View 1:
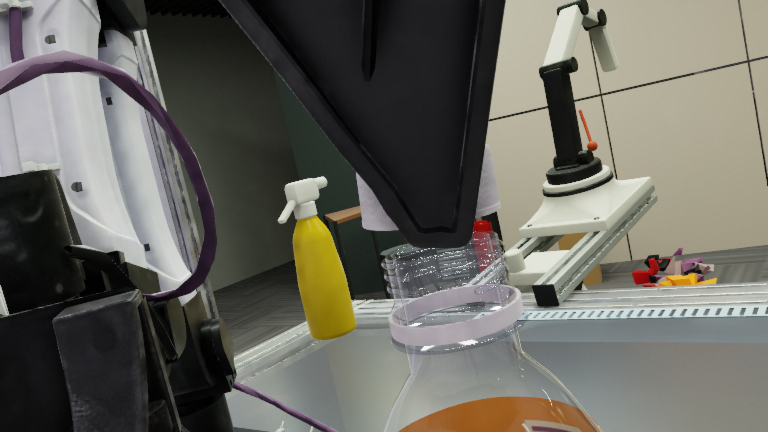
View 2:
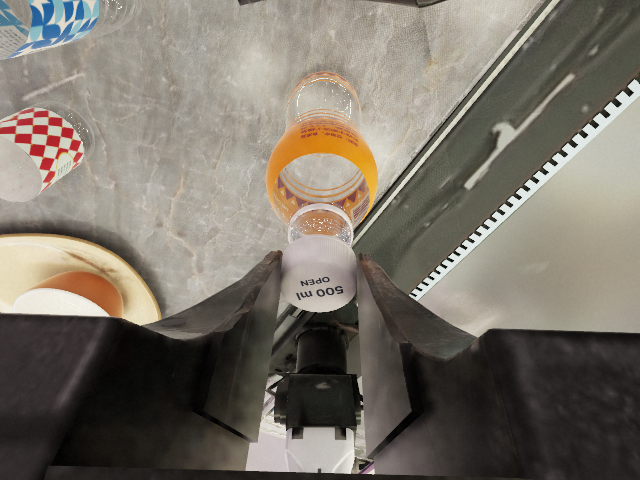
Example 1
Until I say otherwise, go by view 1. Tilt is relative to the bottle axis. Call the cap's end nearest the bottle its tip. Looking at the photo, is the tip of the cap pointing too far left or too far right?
It's pointing too far left.
